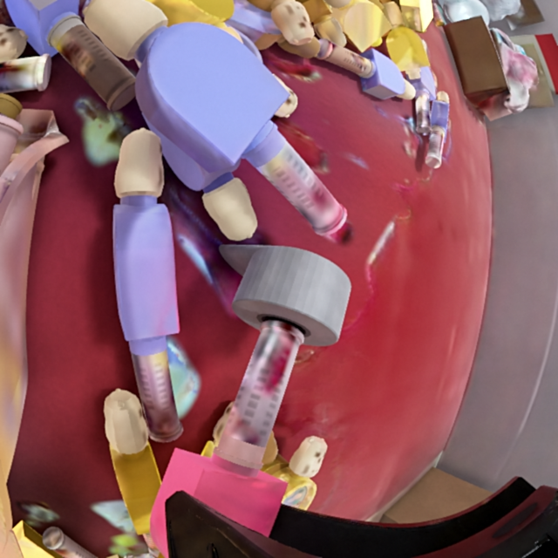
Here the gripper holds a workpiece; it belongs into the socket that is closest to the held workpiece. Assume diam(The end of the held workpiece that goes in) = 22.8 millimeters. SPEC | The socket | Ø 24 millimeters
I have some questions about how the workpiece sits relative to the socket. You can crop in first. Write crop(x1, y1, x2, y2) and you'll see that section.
crop(190, 260, 400, 470)
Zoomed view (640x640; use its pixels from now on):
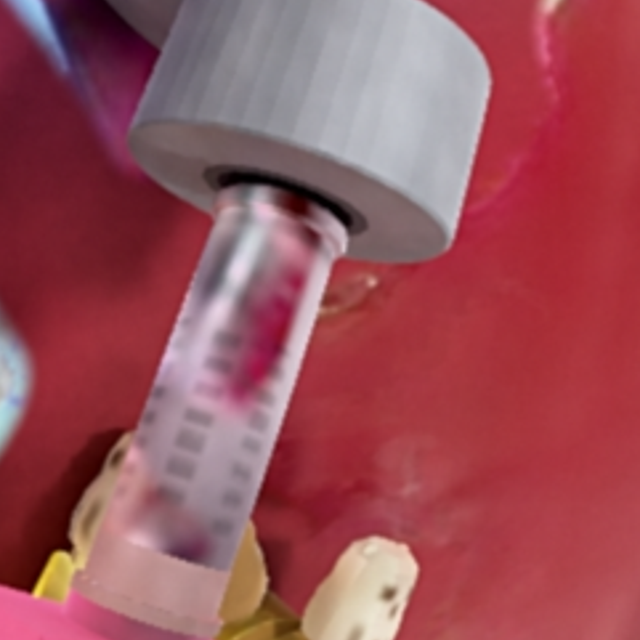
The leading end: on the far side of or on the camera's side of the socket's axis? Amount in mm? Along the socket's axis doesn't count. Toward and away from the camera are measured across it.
Far side, 0.3 mm
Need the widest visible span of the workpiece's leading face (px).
138 px
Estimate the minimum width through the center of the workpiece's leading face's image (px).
49 px
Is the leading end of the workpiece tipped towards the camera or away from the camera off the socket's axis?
Away
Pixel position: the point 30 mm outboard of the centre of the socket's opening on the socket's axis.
(226, 371)
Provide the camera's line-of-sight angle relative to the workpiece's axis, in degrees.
69°
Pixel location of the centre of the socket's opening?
(284, 202)
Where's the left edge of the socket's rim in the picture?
(215, 179)
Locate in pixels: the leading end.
(282, 214)
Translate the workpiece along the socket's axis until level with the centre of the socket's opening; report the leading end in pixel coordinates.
(286, 203)
